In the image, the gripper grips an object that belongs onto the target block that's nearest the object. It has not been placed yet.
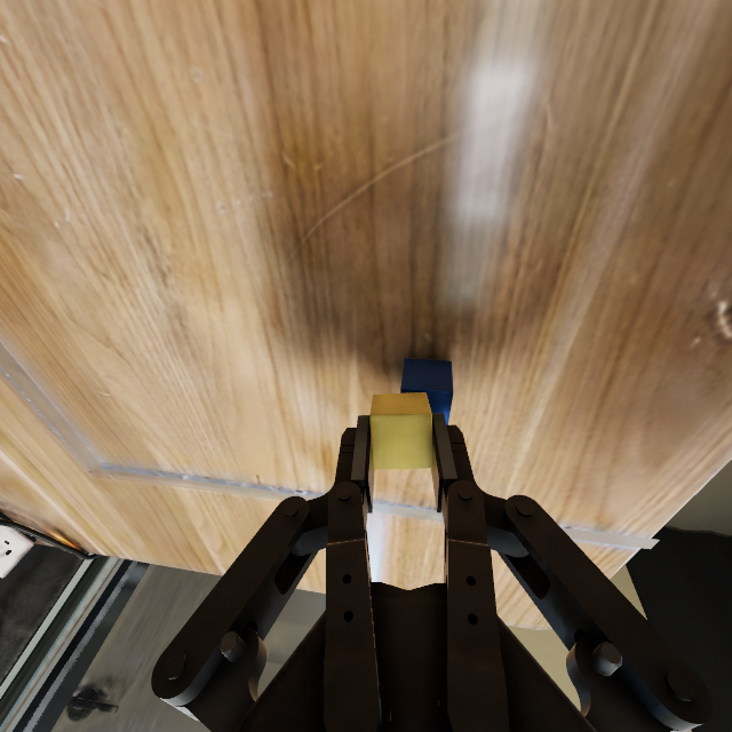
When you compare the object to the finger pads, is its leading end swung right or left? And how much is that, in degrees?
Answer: 0°

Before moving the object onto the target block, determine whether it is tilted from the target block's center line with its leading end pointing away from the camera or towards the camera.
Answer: Away

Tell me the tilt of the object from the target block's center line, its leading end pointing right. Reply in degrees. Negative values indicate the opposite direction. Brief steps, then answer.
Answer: Leading end at [400, 417]
20 mm back along its center line: [401, 436]
If it were straight, that would be at [396, 449]
The difference has a component of 3.8 px right
At about 2.26 px/mm, that's 3.8 / 2.26 = 1.7 mm
Its back end leans asin(1.7 / 20) = 5° that way, so its leading end points left
Answer: -5

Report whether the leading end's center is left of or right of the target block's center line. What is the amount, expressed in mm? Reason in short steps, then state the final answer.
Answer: Leading end at [400, 417], target block at [425, 409]
Gap along the axis ≈ 6.7 mm
Pushed straight on, it lands at [401, 407]
Its miss has a component of 23.7 px left
Scale that way ≈ 2.0 px/mm
Offset = 23.7 / 2.0 = 11.8 mm
Answer: Left, 11.8 mm

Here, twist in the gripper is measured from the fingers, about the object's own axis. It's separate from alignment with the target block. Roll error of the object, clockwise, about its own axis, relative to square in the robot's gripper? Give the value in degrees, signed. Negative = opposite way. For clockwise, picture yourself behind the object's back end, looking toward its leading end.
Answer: 0

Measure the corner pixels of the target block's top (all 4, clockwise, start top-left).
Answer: [400, 388], [454, 392], [448, 428], [398, 423]

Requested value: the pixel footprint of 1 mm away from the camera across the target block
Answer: 1.4
